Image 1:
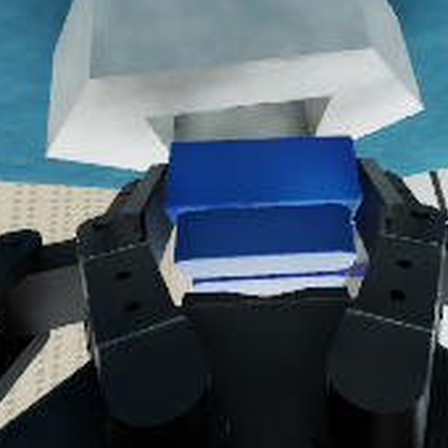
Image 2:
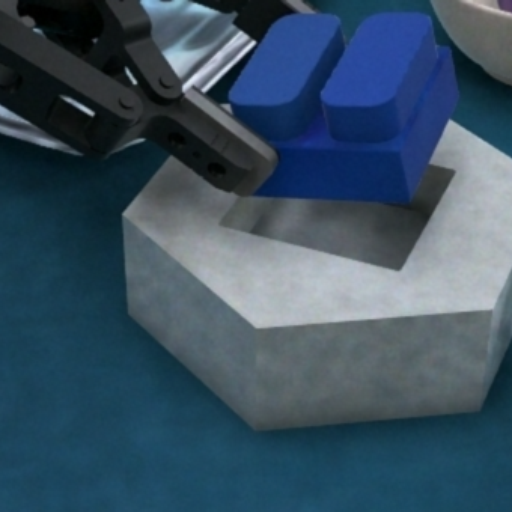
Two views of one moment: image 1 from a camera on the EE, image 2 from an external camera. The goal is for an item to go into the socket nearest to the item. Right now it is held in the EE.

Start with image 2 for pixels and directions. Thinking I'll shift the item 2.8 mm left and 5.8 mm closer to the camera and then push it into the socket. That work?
Not yet. Swing the item's tail end 13.0° right, pivoting on its leading end. Then make that move, and guide it straight in.
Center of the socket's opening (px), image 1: (242, 132)
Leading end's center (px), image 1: (264, 173)
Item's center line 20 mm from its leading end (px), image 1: (265, 226)
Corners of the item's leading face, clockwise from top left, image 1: (169, 140), (352, 132), (333, 198), (197, 204)
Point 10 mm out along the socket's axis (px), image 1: (245, 157)
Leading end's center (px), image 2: (350, 147)
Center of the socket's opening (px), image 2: (340, 197)
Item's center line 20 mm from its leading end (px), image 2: (339, 99)
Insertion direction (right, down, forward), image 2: [-0.01, 0.79, 0.62]
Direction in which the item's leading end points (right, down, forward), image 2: [0.22, 0.76, 0.62]
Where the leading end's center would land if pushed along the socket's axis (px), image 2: (348, 187)
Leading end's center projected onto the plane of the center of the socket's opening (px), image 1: (258, 131)

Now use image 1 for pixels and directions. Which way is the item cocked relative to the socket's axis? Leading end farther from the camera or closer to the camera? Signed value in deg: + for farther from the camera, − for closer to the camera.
11.9

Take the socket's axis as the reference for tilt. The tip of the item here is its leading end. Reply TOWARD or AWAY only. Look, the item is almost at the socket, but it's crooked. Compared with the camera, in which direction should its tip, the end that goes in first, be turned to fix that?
TOWARD
